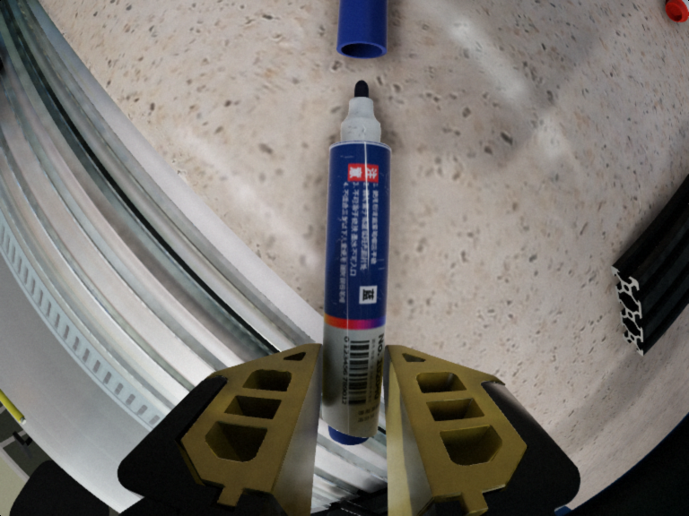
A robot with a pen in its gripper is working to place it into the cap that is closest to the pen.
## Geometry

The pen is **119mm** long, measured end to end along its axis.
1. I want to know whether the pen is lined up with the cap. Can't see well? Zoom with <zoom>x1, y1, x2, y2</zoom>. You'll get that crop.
<zoom>280, 10, 450, 180</zoom>
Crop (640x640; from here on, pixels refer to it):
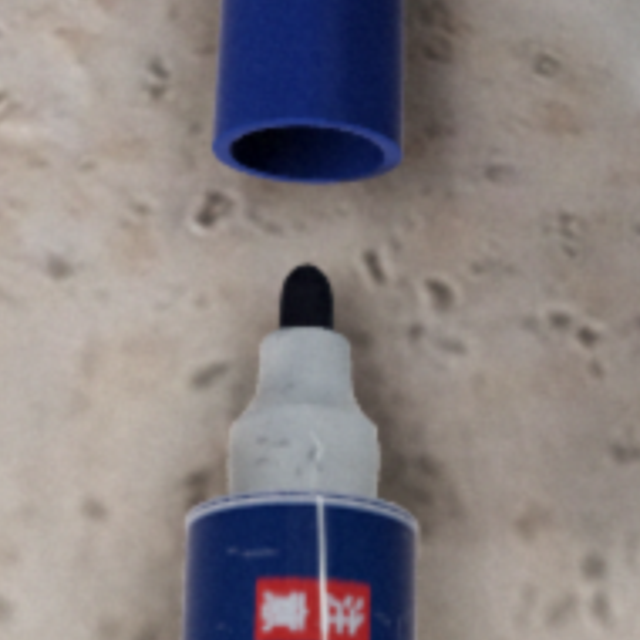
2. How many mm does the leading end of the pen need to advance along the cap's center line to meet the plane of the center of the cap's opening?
8.7 mm
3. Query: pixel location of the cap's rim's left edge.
x=230, y=152
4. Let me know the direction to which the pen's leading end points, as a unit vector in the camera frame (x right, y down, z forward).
[0.03, -1.00, -0.09]
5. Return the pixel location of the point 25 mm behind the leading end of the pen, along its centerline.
x=301, y=537
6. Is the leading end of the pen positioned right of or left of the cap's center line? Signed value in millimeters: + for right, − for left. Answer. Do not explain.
0.3
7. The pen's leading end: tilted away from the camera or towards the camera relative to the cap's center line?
away
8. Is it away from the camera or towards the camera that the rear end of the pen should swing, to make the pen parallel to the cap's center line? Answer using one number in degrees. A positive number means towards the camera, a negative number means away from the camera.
-14
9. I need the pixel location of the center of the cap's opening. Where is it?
x=307, y=154
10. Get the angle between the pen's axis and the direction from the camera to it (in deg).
61°
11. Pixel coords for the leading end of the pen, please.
x=307, y=266
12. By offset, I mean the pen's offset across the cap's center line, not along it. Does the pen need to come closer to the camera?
Yes.
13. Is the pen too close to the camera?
No.
